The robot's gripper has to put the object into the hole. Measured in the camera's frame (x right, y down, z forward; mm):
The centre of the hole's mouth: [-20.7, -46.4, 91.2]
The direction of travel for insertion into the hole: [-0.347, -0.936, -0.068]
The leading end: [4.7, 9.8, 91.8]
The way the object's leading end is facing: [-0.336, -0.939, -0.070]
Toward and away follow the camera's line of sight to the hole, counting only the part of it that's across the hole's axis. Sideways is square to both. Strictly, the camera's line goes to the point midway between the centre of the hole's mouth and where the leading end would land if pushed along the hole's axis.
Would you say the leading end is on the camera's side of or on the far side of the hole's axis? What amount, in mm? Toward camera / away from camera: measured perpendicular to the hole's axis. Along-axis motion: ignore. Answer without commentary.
camera's side, 3.7 mm

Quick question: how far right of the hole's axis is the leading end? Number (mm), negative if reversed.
4.2

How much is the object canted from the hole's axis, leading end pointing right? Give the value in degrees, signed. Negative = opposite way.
1
